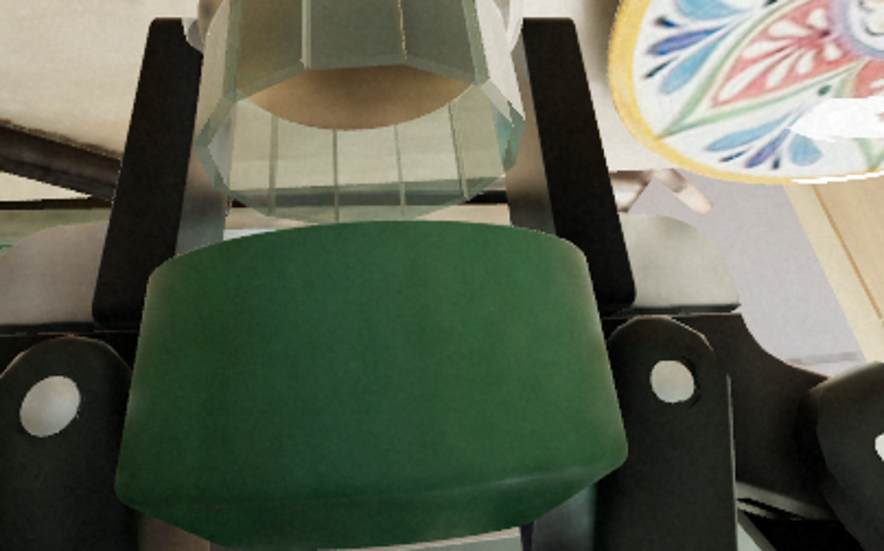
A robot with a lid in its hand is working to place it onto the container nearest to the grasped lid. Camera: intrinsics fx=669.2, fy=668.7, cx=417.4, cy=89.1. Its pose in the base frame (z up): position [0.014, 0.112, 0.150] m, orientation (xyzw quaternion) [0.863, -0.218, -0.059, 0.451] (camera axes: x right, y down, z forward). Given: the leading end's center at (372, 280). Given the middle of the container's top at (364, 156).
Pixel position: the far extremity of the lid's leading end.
(375, 315)
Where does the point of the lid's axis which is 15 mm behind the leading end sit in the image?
(378, 461)
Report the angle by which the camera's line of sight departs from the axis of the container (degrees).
59°
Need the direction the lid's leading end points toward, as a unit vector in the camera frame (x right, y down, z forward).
[-0.06, -0.88, 0.46]
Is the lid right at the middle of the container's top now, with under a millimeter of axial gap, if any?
no
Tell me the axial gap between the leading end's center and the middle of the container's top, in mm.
13.6 mm
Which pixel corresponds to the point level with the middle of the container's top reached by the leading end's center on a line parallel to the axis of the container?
(365, 156)
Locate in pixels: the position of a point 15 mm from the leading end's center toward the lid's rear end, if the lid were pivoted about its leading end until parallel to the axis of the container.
(382, 459)
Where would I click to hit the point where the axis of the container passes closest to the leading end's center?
(371, 280)
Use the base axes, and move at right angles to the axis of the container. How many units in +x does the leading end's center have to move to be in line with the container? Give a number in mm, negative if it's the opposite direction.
-0.2
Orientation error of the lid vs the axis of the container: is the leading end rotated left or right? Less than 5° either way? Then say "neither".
neither
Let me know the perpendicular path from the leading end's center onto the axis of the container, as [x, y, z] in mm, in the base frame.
[-0.2, 0.1, 0.0]
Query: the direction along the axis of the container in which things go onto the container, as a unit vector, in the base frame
[0.00, 0.00, -1.00]
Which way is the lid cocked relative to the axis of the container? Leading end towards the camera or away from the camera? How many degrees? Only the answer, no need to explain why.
towards, 8°
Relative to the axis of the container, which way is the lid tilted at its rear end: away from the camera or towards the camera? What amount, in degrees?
away, 8°
